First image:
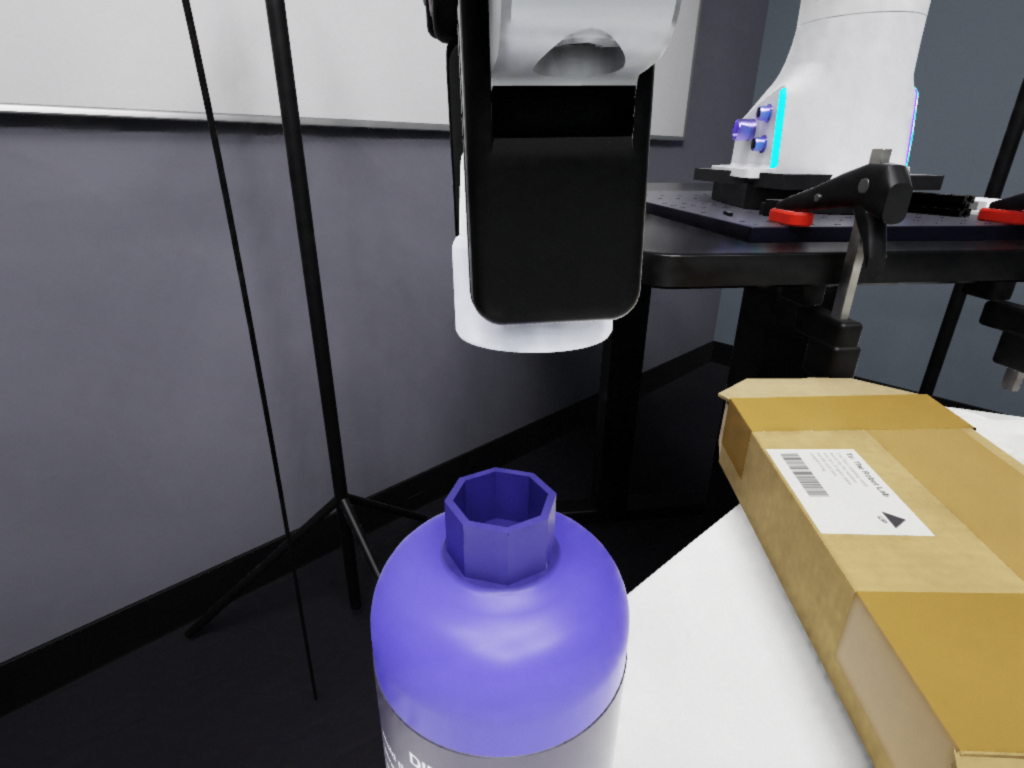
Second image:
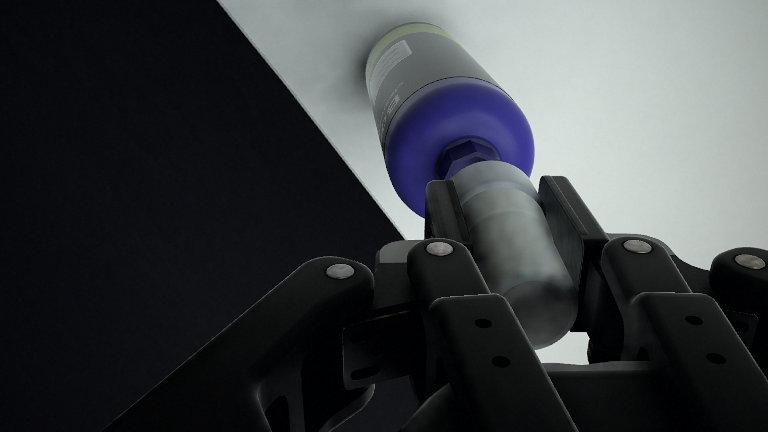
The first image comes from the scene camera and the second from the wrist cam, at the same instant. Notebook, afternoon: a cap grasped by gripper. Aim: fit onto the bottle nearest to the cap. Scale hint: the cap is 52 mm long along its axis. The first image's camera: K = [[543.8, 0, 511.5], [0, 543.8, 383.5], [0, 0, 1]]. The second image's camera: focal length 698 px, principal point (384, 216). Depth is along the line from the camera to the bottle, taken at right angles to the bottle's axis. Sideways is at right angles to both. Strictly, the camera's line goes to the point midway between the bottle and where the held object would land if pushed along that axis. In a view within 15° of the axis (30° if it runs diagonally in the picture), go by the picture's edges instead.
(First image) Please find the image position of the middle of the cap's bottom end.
(533, 330)

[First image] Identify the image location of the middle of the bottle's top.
(501, 496)

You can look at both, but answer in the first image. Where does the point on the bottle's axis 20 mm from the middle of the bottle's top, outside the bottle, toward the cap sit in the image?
(502, 393)

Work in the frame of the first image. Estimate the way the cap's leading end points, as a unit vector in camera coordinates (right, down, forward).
[0.01, 0.94, 0.35]

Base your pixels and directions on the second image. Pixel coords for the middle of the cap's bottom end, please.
(487, 205)

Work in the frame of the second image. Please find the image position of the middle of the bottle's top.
(475, 182)

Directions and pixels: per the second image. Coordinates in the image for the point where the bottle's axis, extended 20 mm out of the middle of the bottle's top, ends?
(489, 209)

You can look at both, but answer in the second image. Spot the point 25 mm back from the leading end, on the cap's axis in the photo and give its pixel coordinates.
(505, 250)

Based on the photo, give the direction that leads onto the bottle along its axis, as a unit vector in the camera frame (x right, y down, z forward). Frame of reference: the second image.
[-0.08, -0.41, 0.91]

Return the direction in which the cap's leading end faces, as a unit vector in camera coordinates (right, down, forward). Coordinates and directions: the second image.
[-0.03, -0.42, 0.91]

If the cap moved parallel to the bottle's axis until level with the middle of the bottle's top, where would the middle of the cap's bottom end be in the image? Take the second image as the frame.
(466, 165)

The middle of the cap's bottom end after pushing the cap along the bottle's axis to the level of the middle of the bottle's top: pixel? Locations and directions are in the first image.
(529, 485)

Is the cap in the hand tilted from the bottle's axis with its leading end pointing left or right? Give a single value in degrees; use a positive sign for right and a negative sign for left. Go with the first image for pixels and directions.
+1

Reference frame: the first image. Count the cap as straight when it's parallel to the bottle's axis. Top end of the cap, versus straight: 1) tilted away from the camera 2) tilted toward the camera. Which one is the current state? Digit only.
1

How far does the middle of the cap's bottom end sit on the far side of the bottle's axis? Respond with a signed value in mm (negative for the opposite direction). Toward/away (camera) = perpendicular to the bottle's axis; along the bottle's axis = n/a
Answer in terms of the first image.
+3.7

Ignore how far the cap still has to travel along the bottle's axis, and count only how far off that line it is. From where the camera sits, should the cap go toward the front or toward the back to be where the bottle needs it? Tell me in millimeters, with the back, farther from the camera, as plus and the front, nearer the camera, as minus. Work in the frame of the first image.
-3.7 mm

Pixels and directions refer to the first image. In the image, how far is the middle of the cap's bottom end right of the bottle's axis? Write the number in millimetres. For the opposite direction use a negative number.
+4.9
